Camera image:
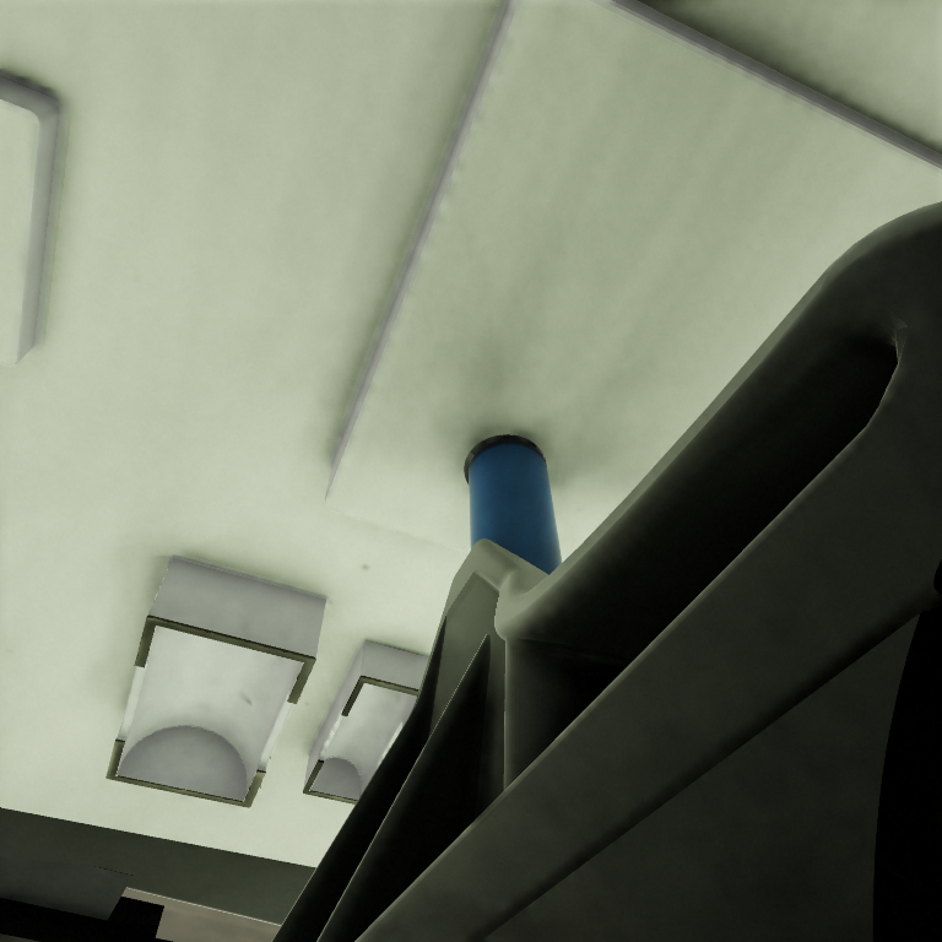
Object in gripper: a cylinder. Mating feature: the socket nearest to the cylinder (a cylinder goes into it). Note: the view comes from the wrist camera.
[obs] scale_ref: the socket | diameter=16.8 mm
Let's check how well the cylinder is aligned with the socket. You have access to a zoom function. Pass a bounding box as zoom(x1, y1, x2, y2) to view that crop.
zoom(420, 370, 640, 590)
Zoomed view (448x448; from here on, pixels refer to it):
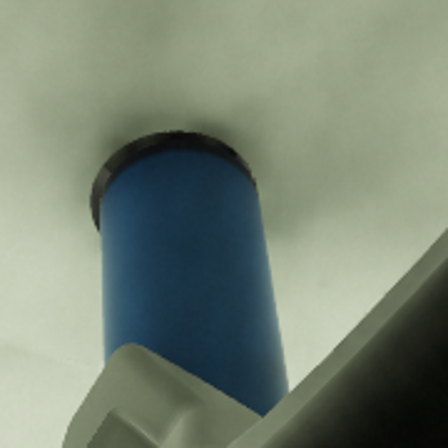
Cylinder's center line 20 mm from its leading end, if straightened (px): (191, 333)
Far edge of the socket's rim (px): (180, 268)
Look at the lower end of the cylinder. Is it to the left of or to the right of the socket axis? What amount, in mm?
Right, 0.5 mm
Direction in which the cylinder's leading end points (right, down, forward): [-0.01, -0.58, 0.81]
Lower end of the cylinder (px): (179, 204)
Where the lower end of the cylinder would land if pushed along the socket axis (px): (179, 202)
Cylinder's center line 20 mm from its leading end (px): (190, 332)
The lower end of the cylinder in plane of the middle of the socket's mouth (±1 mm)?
Yes
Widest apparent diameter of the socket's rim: 165 px
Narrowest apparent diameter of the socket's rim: 135 px
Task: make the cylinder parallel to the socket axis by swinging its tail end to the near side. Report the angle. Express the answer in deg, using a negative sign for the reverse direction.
0
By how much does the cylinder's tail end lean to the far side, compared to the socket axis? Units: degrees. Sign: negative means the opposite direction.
0
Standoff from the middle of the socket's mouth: 0.5 mm
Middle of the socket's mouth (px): (174, 202)
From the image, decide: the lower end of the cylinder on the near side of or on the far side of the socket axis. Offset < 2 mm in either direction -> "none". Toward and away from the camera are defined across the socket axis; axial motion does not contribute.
none
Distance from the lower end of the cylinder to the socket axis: 0.5 mm
